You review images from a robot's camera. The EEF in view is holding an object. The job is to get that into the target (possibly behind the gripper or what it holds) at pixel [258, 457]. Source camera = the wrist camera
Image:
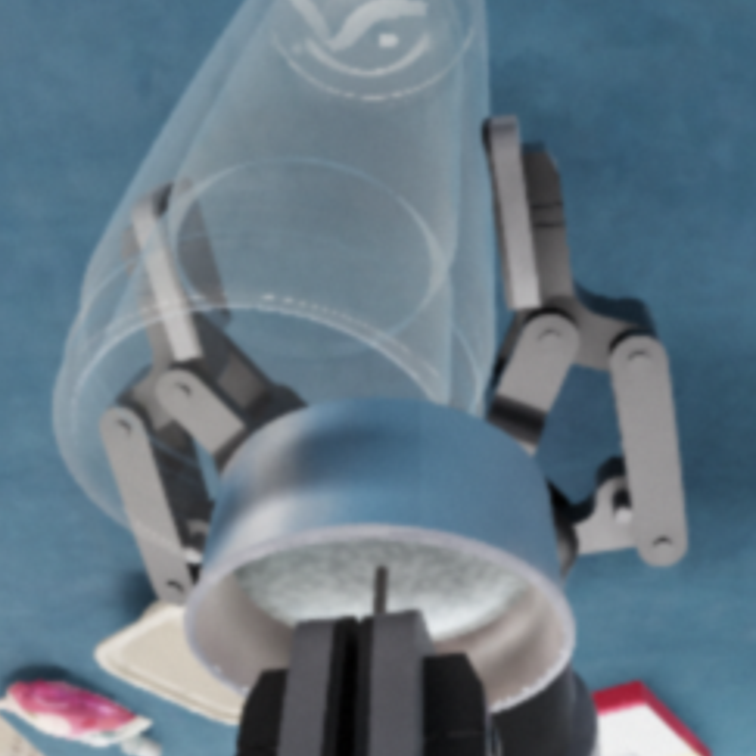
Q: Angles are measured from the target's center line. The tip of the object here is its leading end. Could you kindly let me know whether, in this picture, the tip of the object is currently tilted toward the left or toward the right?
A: The tip is tilted toward the left.
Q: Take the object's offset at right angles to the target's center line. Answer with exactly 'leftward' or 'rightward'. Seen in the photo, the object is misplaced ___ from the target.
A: rightward
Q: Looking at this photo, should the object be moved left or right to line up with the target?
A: It should be moved left.
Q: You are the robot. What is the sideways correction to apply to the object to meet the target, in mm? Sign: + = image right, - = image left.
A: -18.9 mm
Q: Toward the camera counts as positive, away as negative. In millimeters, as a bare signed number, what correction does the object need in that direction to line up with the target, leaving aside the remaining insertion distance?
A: 3.2
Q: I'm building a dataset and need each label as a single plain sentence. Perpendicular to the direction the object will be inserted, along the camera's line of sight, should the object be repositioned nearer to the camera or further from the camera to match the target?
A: It should be repositioned nearer to the camera.
